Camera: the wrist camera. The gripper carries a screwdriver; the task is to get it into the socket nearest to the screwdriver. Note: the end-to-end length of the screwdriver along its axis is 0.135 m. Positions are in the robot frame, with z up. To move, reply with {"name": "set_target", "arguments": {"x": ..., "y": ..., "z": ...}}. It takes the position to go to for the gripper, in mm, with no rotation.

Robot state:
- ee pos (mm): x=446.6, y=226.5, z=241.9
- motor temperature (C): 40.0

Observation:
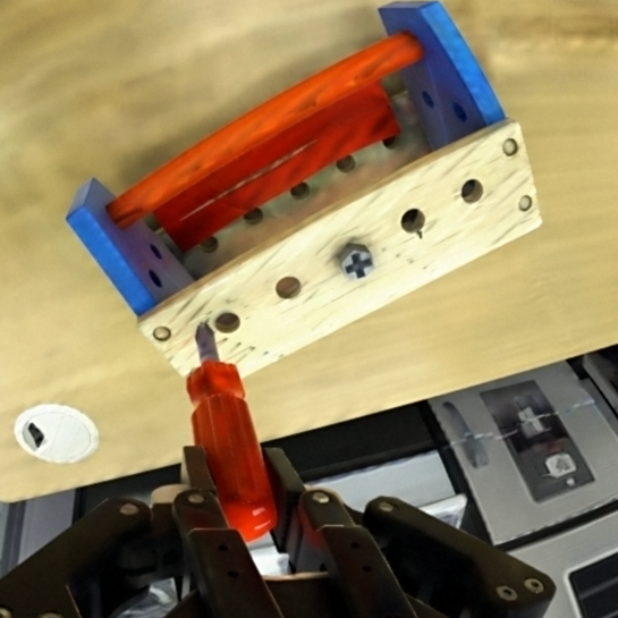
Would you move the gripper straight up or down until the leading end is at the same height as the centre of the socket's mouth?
{"name": "set_target", "arguments": {"x": 446.6, "y": 226.5, "z": 224.6}}
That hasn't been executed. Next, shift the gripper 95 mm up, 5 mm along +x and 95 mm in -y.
{"name": "set_target", "arguments": {"x": 451.6, "y": 131.5, "z": 336.9}}
